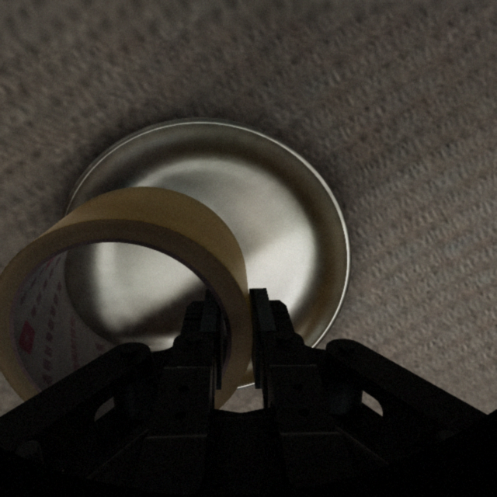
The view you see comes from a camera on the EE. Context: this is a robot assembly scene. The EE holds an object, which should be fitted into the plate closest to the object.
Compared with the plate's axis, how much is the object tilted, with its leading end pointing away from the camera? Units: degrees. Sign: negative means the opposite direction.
+1
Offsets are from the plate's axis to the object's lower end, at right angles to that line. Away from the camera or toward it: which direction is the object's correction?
Toward the camera.
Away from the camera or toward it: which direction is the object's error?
Away from the camera.
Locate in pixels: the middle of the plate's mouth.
[205, 271]
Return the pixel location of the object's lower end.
[147, 281]
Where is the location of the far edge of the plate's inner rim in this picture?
[165, 383]
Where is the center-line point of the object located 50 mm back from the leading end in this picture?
[123, 337]
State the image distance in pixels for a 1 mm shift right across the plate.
2.1
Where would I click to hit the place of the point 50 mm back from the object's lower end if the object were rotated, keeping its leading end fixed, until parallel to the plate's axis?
[120, 337]
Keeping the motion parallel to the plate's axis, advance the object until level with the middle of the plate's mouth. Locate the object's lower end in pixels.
[148, 279]
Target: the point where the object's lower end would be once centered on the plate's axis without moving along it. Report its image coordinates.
[204, 273]
